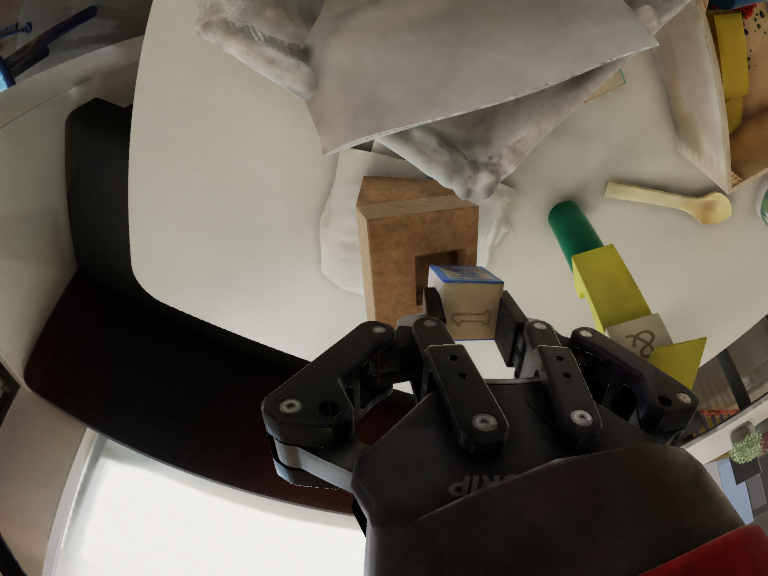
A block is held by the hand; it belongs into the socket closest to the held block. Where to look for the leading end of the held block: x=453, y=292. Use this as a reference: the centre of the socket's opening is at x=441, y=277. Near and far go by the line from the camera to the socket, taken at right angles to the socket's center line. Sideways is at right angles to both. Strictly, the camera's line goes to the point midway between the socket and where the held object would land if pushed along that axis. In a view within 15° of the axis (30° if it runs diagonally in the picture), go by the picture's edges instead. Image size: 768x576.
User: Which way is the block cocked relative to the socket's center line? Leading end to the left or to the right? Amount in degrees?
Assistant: Right, 1°
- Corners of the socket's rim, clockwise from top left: x=414, y=256, x=466, y=248, x=464, y=296, x=416, y=306
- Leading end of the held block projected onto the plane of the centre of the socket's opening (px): x=442, y=280

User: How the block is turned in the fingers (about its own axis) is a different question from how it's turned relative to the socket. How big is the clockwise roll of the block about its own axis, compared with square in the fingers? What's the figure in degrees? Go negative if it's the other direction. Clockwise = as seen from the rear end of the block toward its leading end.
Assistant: +1
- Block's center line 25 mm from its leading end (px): x=468, y=308
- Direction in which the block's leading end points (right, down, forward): [-0.09, -0.30, 0.95]

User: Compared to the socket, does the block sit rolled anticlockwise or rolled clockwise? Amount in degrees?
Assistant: Clockwise, 8°
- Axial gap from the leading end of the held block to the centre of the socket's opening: 14.8 mm

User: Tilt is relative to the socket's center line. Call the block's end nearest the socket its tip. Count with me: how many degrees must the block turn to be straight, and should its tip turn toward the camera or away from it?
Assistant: 14 degrees, toward the camera.

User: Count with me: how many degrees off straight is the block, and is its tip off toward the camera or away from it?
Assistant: 14 degrees, away from the camera.

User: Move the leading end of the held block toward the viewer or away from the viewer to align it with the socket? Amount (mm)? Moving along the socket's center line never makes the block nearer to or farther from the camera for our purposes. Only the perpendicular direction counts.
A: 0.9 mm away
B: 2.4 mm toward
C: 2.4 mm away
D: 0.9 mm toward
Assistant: B

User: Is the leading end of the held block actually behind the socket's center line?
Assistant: Yes
